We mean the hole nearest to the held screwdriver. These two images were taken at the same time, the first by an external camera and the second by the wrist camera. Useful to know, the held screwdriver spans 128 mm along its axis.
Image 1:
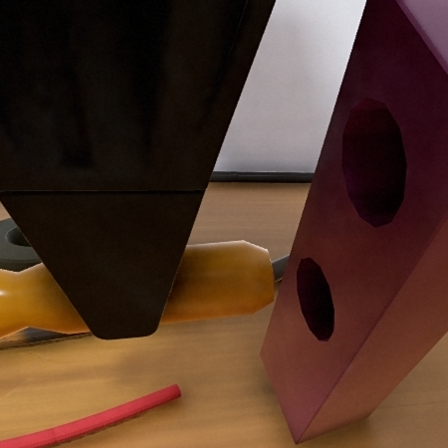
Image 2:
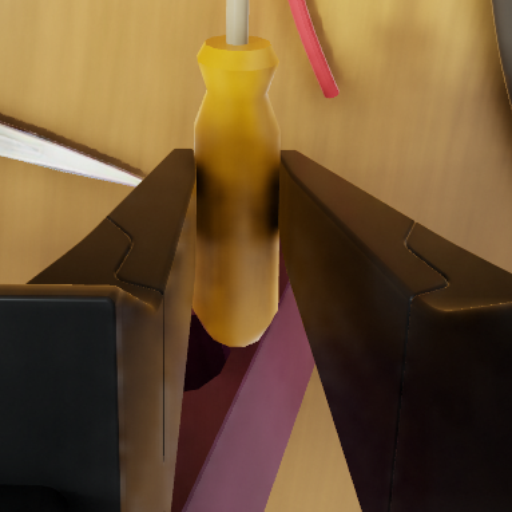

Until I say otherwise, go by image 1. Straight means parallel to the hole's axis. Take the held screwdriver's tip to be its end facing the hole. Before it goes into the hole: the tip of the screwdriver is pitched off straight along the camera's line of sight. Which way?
Toward the lens

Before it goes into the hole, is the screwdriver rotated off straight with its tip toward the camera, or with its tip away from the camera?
It's rotated with its tip toward the camera.

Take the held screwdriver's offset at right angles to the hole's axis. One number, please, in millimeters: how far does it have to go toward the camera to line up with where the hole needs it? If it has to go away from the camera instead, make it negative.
+8.6 mm

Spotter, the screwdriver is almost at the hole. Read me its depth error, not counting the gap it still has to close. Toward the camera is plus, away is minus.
-8.6 mm

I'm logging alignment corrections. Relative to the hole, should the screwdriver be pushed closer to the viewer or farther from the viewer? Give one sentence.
It should be pushed closer to the viewer.

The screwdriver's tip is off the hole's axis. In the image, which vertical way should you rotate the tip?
Up

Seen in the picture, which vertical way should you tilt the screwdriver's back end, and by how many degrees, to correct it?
Down, 6°

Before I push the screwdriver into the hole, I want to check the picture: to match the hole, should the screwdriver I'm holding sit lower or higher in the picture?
lower

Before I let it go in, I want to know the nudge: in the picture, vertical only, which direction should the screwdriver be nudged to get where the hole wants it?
Down
